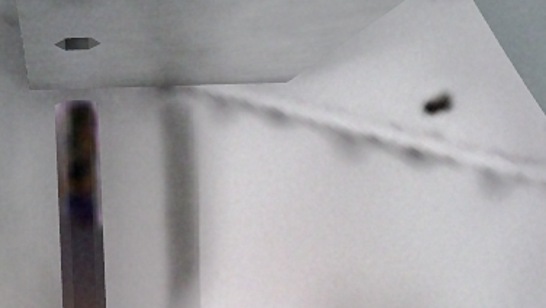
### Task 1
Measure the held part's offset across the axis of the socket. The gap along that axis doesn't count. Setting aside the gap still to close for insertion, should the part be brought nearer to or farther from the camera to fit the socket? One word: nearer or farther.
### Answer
farther

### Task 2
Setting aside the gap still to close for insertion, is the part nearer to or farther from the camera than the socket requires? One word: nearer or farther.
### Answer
nearer
